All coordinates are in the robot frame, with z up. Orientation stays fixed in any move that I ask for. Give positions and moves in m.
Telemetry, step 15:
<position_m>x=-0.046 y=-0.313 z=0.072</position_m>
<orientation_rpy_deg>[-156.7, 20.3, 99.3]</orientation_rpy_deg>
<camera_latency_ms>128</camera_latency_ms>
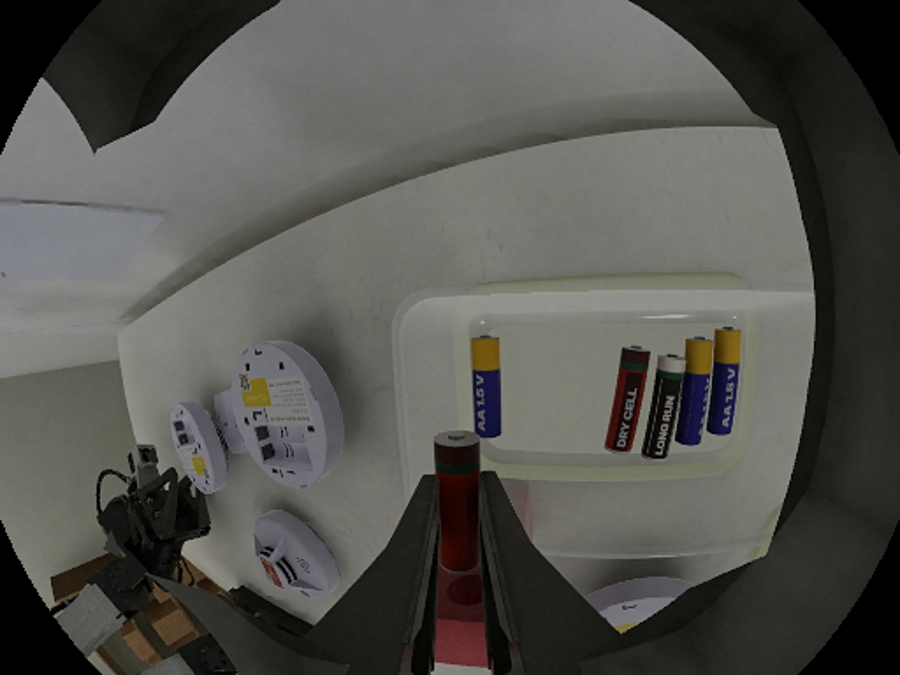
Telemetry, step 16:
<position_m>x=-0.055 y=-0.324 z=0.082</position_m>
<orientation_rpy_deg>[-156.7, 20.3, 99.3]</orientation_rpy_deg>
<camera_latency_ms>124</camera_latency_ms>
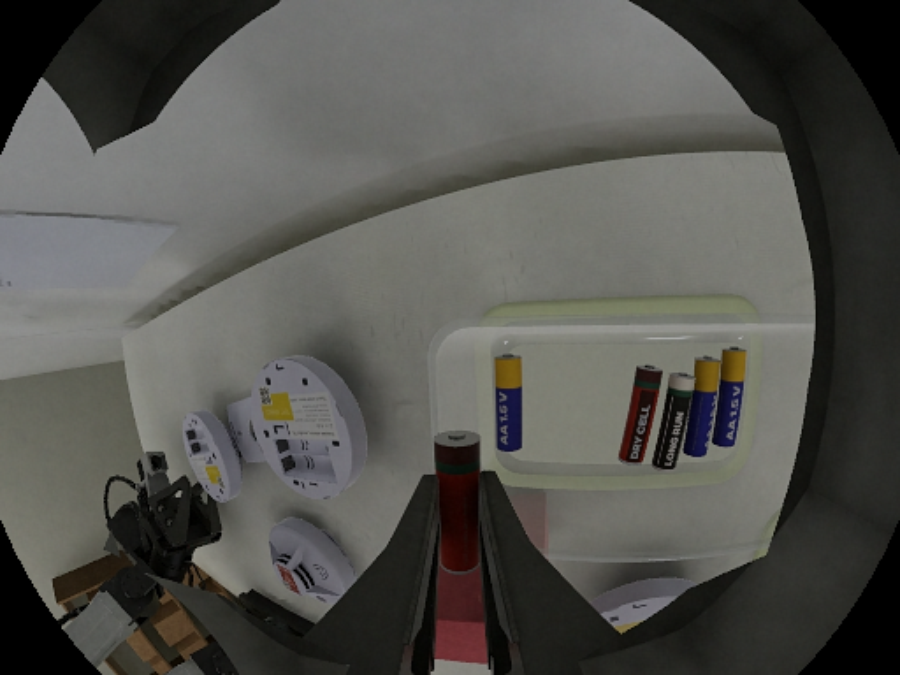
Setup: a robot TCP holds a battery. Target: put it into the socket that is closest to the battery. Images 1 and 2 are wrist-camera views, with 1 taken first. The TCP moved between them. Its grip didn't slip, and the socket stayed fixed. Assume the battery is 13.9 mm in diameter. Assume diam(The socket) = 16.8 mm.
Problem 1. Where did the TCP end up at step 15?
x=-0.046 y=-0.313 z=0.072
